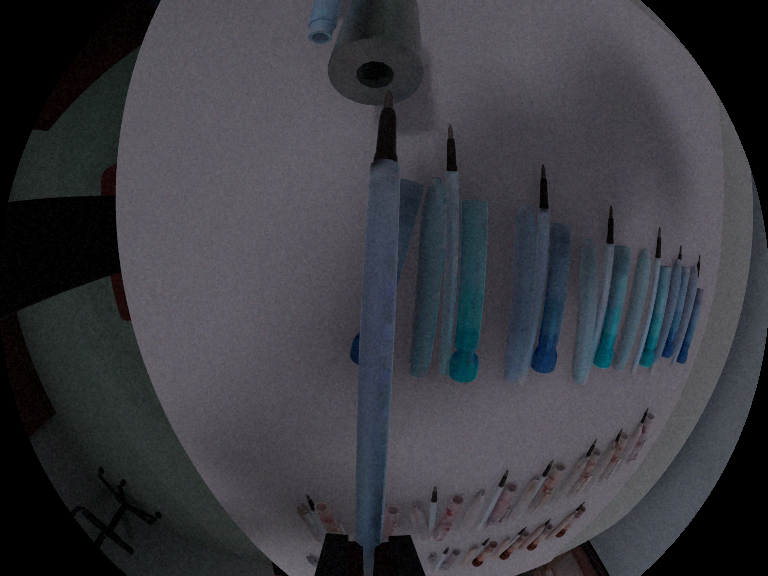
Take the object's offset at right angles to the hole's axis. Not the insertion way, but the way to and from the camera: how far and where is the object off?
2.2 mm too close to the camera

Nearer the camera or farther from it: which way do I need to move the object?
Farther from it.

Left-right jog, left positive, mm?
3.6 mm
